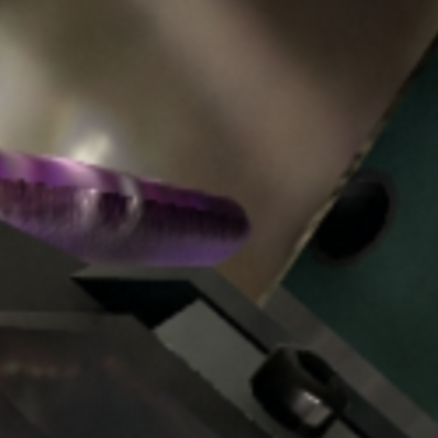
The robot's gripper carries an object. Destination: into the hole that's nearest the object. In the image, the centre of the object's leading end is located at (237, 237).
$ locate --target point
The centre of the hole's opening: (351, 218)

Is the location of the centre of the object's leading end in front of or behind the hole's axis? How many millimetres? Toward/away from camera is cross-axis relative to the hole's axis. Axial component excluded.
2.7 mm behind
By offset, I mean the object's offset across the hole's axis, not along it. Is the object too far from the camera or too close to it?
Too far from the camera, by 2.7 mm.
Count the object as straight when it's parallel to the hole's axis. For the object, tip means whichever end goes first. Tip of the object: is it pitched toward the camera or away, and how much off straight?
Away, 5°
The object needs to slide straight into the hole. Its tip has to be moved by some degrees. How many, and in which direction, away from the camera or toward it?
5 degrees, toward the camera.
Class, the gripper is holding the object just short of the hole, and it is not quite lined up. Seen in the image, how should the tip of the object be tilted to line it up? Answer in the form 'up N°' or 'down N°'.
up 3°
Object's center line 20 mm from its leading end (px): (135, 225)
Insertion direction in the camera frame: [0.53, 0.01, 0.85]
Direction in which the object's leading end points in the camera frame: [0.46, 0.05, 0.89]
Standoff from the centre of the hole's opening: 18.9 mm
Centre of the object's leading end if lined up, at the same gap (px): (260, 215)
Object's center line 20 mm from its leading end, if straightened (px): (120, 235)
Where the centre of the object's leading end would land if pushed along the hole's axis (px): (329, 238)
